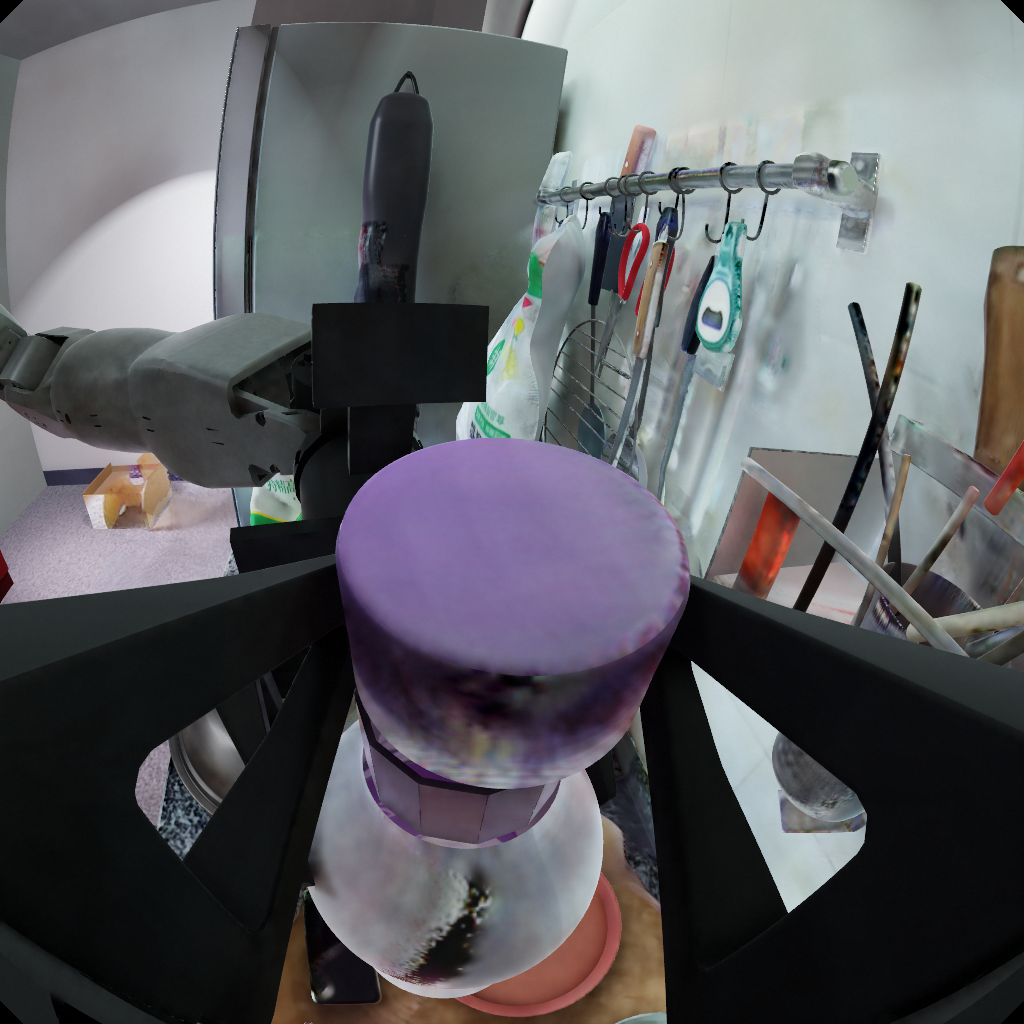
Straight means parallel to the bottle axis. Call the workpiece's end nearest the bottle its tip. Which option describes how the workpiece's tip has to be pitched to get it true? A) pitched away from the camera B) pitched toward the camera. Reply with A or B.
B
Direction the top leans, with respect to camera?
Toward the camera.
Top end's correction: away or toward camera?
away
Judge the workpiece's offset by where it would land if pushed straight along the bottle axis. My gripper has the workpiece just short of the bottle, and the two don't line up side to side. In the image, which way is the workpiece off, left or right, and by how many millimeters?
Right, 4.2 mm
